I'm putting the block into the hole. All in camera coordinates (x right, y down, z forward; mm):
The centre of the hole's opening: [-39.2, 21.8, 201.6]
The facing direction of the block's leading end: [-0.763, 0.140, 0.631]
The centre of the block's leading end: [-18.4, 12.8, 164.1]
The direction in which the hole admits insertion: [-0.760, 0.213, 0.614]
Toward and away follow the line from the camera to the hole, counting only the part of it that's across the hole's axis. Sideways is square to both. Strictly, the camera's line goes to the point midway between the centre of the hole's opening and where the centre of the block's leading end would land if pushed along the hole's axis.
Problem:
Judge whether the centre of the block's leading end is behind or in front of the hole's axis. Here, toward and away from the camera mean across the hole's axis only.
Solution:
In front
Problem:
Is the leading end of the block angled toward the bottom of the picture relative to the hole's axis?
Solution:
No
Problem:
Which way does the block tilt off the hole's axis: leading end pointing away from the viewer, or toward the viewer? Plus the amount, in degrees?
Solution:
1° away
